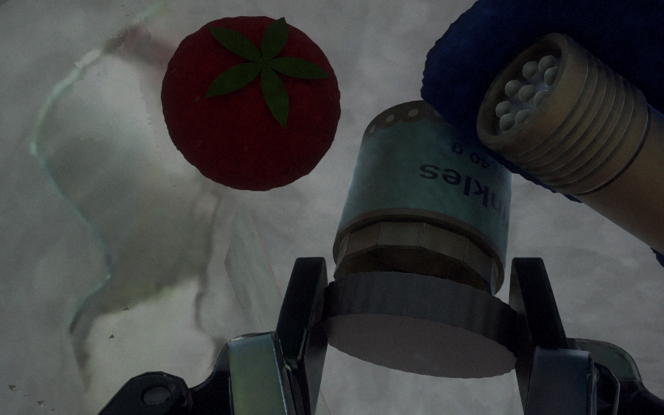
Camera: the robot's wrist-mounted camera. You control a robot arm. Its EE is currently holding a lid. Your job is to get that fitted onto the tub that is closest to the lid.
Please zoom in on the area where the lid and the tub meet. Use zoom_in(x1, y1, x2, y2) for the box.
zoom_in(200, 105, 510, 415)
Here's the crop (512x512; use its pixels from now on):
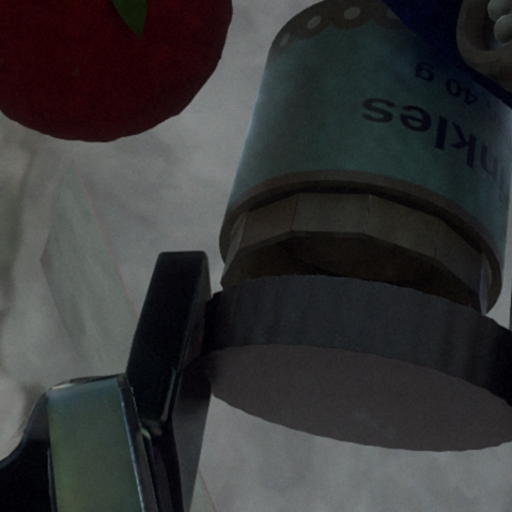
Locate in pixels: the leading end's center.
(363, 339)
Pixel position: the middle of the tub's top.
(350, 308)
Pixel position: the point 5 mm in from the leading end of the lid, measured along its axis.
(358, 371)
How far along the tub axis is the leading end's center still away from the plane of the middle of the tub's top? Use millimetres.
9.1 mm
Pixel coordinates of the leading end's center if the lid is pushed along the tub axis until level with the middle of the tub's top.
(371, 288)
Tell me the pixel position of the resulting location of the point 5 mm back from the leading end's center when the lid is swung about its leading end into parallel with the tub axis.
(358, 369)
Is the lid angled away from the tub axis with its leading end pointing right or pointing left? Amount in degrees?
left, 1°
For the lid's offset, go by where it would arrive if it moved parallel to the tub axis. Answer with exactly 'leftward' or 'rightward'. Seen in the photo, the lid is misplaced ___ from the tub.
rightward
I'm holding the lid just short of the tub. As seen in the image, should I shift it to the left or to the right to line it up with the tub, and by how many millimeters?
To the left, 2.8 mm
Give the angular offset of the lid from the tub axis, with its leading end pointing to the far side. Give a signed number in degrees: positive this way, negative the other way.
-10
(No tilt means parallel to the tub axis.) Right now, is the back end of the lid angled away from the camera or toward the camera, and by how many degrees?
Away from the camera, 10 degrees
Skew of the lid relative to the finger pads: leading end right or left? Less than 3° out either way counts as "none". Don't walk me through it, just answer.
right
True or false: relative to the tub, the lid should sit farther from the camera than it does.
True
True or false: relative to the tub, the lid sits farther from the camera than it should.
False
